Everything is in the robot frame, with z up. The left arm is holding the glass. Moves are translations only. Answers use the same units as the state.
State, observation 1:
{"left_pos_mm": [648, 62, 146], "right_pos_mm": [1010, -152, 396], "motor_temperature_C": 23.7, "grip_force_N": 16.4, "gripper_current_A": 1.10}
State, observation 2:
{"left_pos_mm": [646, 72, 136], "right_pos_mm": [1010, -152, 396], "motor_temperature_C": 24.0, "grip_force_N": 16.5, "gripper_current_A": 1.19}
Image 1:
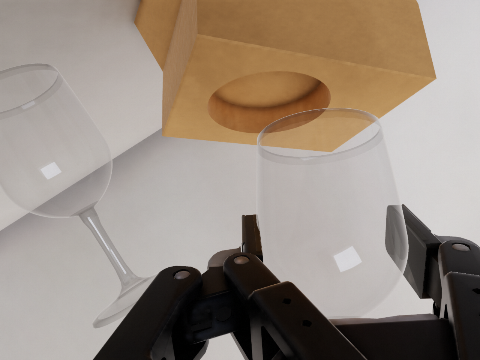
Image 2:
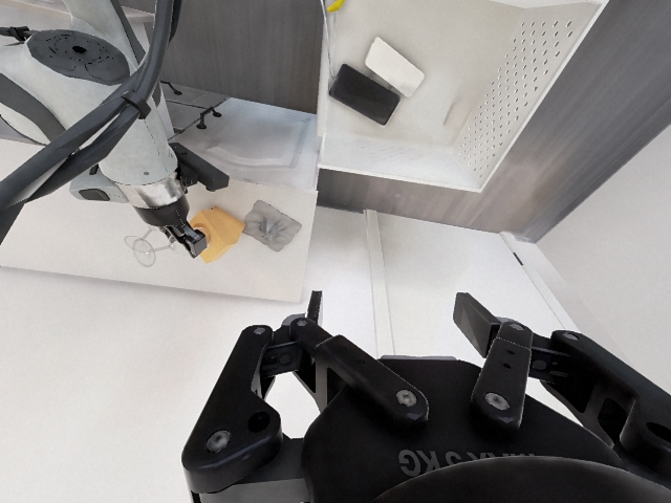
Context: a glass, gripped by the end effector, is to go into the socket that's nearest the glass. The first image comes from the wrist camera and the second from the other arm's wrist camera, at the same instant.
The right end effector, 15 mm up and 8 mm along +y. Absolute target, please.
[1010, -144, 411]

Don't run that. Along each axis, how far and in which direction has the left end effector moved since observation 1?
[-2, 10, -10]
